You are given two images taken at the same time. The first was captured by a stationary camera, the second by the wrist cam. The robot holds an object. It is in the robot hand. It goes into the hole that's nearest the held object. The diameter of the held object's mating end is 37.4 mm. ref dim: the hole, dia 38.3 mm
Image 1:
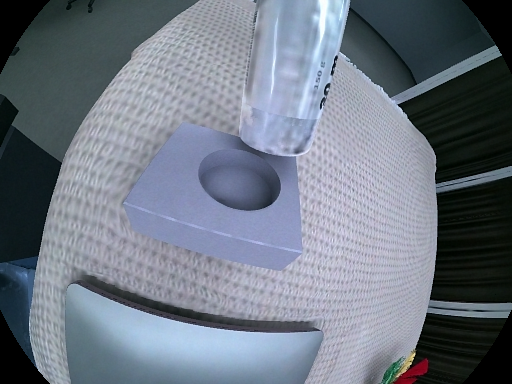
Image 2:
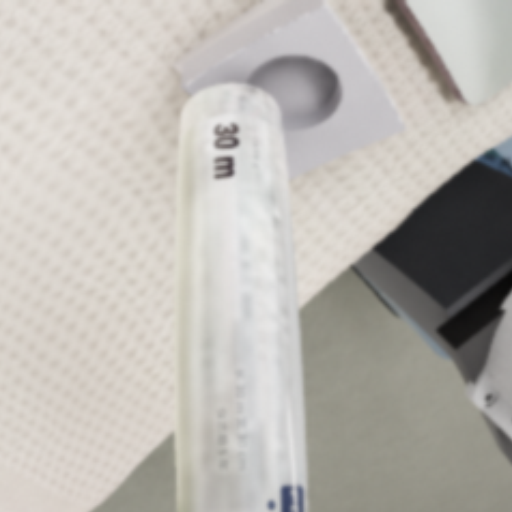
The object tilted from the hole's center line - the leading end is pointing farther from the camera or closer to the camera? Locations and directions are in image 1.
Closer

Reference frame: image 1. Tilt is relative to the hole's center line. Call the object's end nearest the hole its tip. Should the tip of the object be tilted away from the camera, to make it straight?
Yes

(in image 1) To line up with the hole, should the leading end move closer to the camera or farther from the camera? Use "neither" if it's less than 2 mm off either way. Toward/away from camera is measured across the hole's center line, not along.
Closer

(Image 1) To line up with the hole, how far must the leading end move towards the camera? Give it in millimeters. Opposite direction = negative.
22.9

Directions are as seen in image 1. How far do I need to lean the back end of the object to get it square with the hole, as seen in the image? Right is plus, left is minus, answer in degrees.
10.1°

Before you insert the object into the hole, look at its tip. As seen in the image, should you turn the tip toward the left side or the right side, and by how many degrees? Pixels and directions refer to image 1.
The left side, 10.1 degrees
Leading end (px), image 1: (274, 139)
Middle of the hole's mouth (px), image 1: (241, 175)
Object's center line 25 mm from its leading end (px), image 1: (285, 92)
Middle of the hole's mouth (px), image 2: (293, 94)
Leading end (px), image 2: (230, 114)
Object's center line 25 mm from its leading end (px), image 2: (232, 161)
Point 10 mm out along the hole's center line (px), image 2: (295, 106)
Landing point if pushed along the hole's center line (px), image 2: (230, 101)
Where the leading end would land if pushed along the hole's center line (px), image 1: (268, 155)
